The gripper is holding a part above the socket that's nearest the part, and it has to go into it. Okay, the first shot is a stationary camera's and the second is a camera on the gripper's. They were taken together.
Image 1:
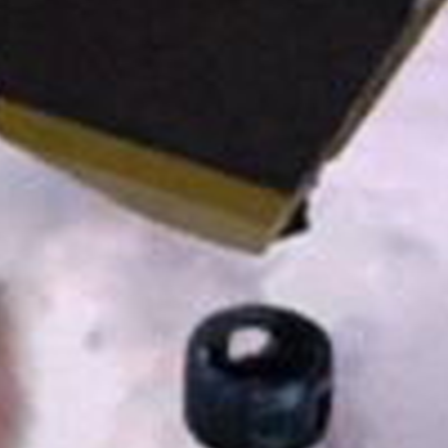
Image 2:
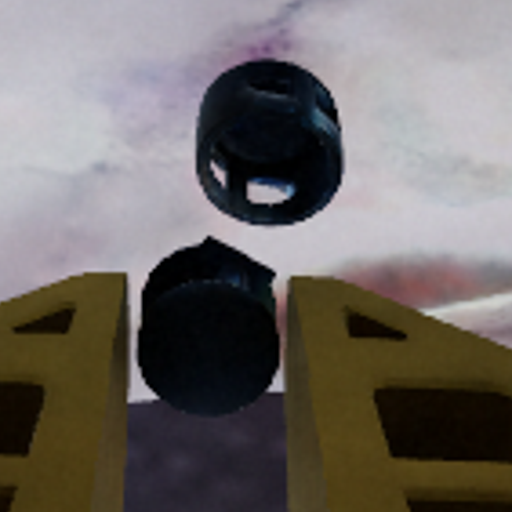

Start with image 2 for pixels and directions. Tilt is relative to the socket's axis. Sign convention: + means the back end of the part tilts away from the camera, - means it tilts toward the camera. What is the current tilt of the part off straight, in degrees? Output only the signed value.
-13
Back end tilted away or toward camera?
toward
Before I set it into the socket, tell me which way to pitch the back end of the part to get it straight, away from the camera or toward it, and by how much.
Away from the camera by 13°
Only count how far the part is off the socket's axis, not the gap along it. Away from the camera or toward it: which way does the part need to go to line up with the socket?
toward
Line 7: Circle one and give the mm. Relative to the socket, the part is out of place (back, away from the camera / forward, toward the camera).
Back, away from the camera, 4.9 mm
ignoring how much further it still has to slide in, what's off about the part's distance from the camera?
it's too far
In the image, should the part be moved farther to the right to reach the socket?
Yes
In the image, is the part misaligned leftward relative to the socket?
Yes
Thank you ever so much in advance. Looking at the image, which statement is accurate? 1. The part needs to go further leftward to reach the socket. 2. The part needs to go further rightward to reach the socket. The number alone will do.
2
